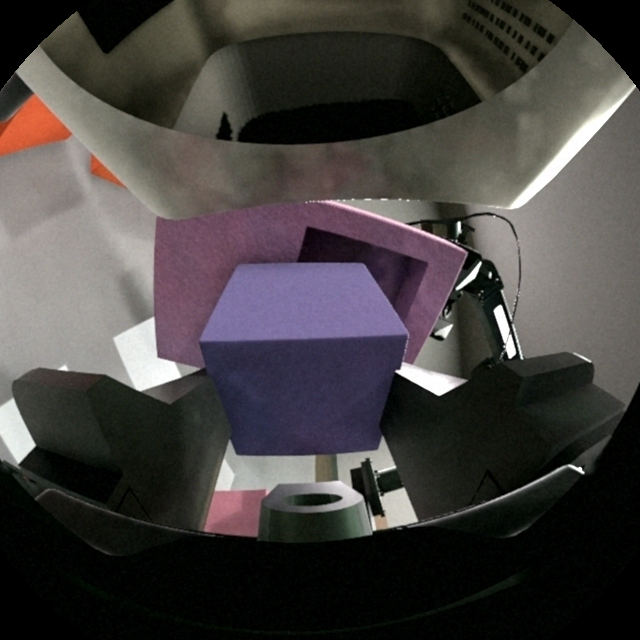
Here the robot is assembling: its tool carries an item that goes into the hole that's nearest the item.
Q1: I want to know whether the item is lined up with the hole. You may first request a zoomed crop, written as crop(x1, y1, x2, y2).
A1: crop(170, 40, 560, 430)
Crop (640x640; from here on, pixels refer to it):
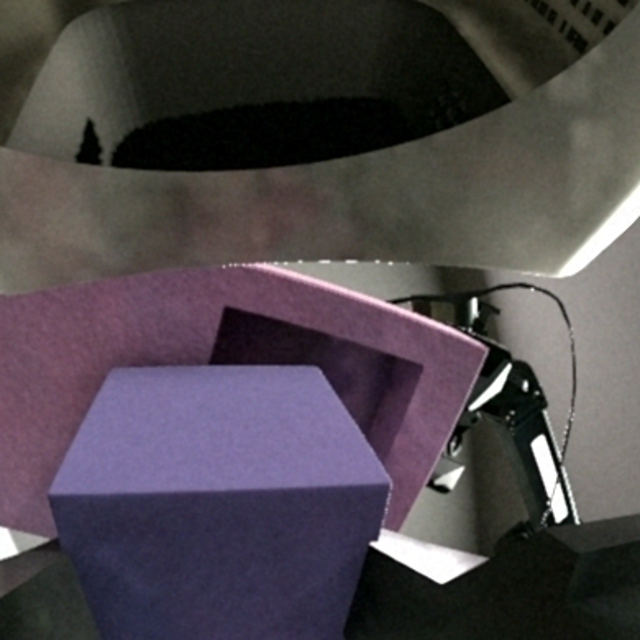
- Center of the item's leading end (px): (218,458)
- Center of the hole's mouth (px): (300,434)
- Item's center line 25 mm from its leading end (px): (220,506)
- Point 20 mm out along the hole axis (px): (313,467)
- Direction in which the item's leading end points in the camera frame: [-0.07, -0.50, 0.86]
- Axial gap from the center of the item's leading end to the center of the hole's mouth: 1.1 mm
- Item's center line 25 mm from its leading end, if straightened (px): (219,505)
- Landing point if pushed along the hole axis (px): (217,456)
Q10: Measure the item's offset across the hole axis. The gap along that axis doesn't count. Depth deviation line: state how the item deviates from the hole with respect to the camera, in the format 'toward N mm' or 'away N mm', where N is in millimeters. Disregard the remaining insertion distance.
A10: away 2.0 mm
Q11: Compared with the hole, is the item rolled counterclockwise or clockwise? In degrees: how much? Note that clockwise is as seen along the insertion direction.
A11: 14 degrees counterclockwise
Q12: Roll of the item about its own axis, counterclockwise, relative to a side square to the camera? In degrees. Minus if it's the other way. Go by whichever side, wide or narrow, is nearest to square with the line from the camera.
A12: -1
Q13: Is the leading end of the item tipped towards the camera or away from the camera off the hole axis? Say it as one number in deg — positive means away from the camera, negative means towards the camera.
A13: 0
